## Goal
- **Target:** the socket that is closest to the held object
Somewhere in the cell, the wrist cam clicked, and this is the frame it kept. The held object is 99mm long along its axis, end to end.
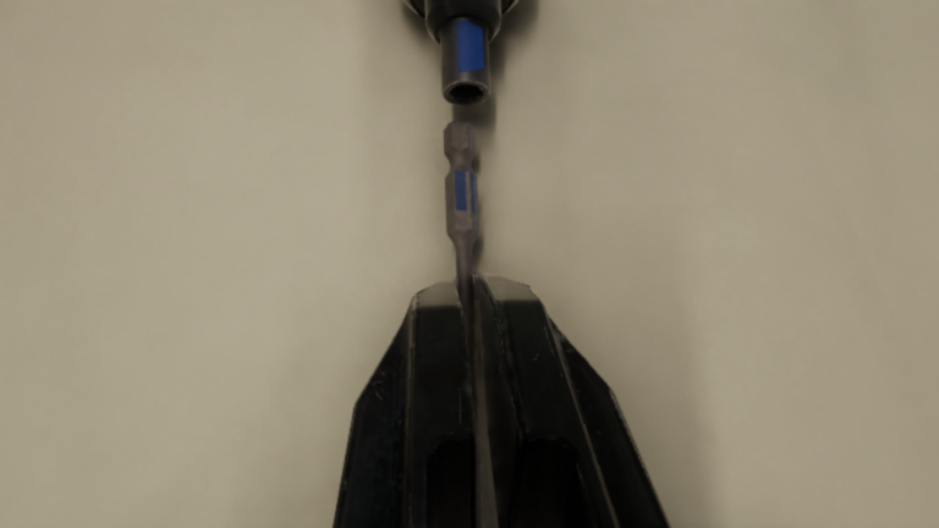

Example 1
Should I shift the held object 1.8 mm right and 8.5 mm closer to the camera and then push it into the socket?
No. Swing the held object's rear end 2° farther from the camera, pivoting on its leading end. Then make that move, and slide it straight in.
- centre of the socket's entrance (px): (466, 94)
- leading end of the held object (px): (458, 126)
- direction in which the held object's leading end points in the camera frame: [-0.04, -0.97, 0.25]
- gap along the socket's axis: 3.0 mm
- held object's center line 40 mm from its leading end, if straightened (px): (464, 301)
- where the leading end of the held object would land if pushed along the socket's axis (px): (458, 114)
